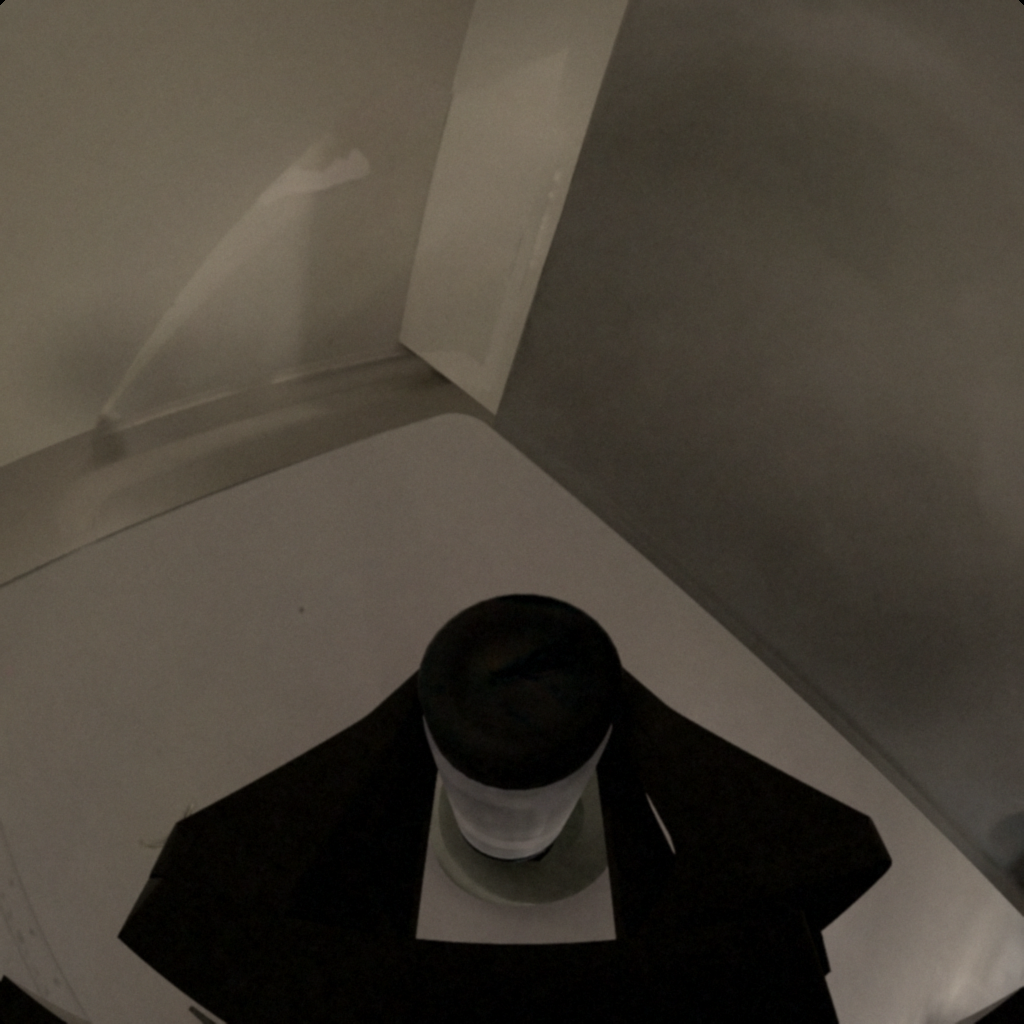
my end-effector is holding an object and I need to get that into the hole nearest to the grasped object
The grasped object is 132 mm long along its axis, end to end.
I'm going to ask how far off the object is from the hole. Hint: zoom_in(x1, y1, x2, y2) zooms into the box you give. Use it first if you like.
zoom_in(260, 394, 890, 1024)
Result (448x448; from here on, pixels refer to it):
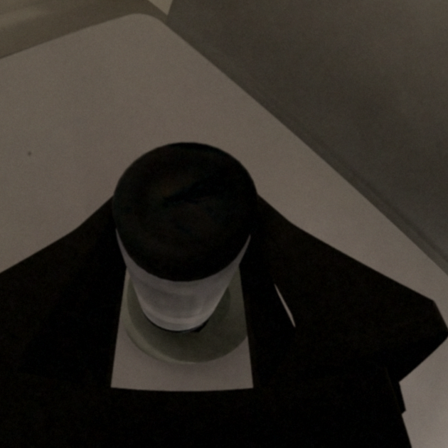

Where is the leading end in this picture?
(178, 297)

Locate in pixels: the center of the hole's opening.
(195, 298)

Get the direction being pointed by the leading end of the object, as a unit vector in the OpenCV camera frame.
[0.02, 0.71, 0.71]

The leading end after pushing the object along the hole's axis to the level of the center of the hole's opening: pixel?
(173, 301)

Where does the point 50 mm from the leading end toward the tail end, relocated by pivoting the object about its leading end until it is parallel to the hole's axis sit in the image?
(205, 275)

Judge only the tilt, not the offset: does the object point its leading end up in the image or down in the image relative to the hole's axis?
Up

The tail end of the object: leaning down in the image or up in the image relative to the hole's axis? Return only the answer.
Down

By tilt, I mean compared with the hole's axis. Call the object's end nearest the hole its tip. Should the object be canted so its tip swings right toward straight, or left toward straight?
Left

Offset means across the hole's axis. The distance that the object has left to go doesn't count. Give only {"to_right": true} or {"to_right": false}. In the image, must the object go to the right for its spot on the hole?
{"to_right": true}

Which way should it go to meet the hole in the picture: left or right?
Right

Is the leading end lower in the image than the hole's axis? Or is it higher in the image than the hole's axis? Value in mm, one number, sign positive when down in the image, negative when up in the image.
2.5

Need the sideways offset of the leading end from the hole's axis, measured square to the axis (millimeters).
13.6 mm

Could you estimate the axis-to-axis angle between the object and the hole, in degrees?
15.3°
